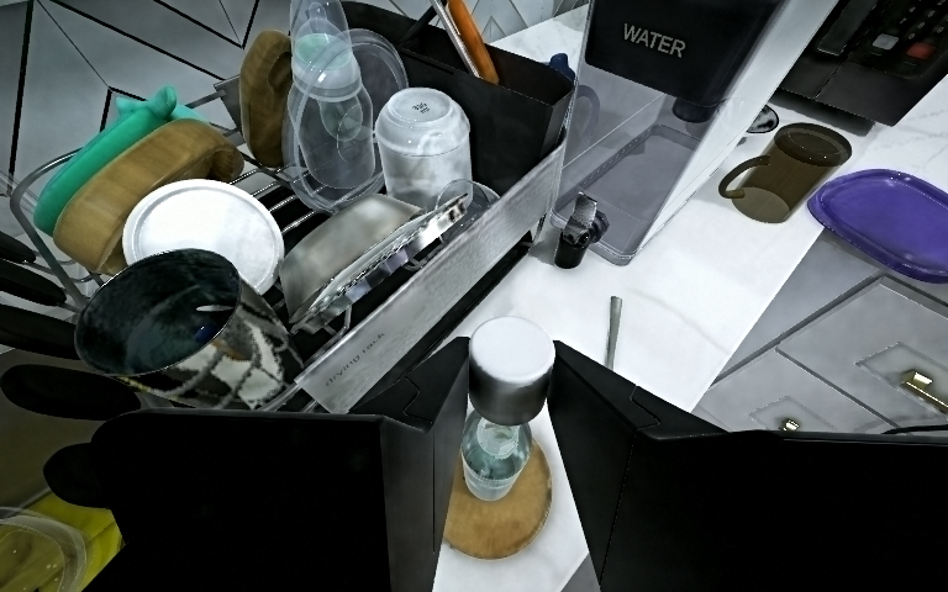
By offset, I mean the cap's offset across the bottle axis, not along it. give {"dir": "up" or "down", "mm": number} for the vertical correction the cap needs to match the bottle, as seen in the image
{"dir": "up", "mm": 4.6}

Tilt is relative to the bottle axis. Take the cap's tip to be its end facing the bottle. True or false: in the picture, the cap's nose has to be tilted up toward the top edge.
True

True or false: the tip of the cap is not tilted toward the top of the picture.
True

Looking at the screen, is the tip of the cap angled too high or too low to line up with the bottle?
Too low

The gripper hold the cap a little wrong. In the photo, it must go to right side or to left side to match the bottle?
Right side

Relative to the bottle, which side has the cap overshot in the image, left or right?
Left
